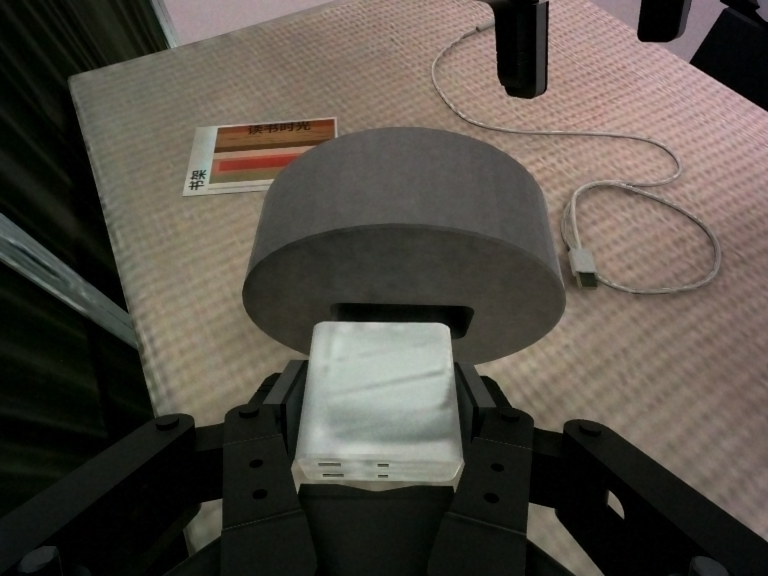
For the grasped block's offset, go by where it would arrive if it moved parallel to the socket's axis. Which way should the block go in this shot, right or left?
It should go right.
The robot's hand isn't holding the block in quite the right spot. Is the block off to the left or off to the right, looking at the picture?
It's off to the left.
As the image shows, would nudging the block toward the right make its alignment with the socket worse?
No
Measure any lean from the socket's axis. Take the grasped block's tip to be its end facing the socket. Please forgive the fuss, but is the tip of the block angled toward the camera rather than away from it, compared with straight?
No
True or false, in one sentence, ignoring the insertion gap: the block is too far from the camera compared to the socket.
False, it is not too far from the camera.
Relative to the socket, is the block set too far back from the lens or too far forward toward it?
Too far forward toward the lens, 3.1 mm.
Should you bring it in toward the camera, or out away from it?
Out away from it
